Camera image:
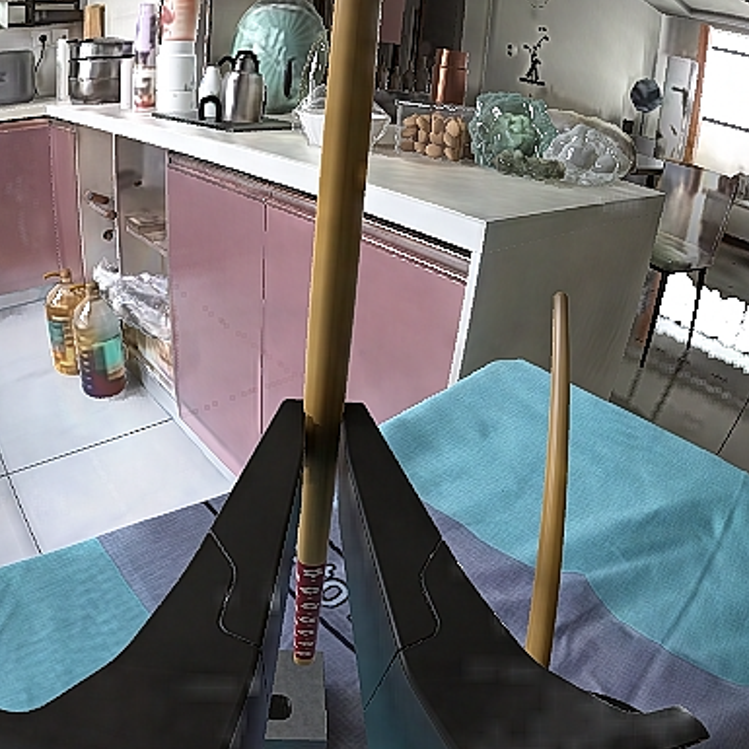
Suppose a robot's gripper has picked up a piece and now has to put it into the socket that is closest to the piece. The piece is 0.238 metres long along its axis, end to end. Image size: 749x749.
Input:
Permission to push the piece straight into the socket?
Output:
Not yet. Tilt the piece's top 12 deg farther from the camera, pivoting on its bottom. Shift the piece 9.4 mm left and 13.0 mm closer to the camera. Then guide it straight in.

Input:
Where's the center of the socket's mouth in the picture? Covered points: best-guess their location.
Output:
[276, 707]

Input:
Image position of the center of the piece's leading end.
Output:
[304, 657]

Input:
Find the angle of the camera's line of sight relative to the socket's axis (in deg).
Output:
26

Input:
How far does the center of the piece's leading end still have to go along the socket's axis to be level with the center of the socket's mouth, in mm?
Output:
19.2 mm

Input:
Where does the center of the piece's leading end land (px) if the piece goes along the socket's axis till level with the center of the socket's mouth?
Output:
[302, 680]

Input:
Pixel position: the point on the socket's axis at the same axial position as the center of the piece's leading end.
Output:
[276, 685]

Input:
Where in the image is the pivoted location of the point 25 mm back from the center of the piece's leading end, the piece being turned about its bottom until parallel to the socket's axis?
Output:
[307, 621]
